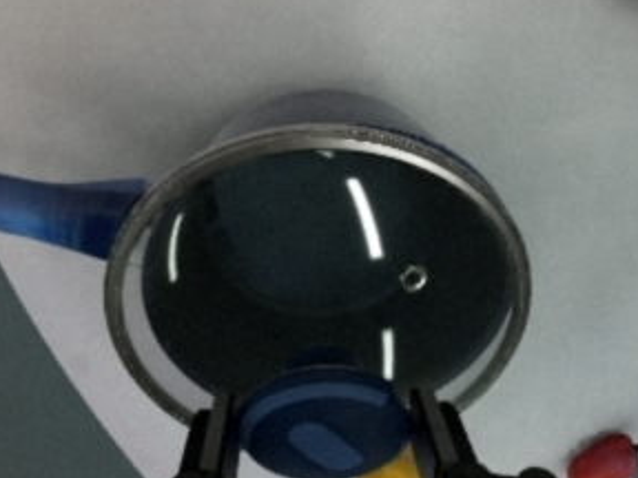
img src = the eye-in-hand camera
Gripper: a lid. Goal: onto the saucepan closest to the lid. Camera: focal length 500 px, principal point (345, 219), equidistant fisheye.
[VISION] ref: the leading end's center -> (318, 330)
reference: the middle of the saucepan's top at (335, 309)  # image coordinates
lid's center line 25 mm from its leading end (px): (321, 377)
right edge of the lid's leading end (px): (523, 304)
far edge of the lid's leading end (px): (335, 449)
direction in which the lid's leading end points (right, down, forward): [-0.08, -0.50, 0.86]
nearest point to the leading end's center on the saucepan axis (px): (340, 344)
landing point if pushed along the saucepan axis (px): (315, 295)
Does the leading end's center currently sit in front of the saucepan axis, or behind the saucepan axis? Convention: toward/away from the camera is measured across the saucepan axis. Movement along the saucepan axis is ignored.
in front
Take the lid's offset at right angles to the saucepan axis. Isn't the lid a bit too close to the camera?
Yes
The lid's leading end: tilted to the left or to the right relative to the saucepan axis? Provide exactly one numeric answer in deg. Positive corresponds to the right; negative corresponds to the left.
+1
